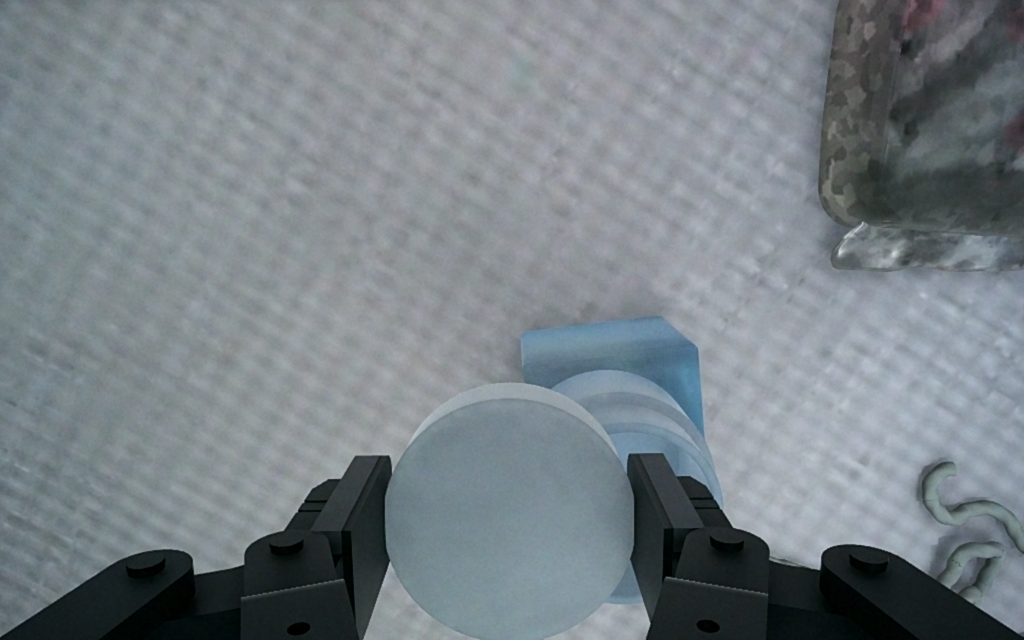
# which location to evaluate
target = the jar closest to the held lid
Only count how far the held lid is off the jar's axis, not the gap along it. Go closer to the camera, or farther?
Farther.
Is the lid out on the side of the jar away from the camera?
No
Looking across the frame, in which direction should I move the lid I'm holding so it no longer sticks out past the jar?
To the right.
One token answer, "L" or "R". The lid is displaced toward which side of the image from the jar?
L
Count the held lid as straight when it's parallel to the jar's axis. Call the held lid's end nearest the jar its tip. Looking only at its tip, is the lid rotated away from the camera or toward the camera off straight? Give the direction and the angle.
Away from the camera, 4.4°
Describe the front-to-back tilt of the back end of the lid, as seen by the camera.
Leaning toward the camera
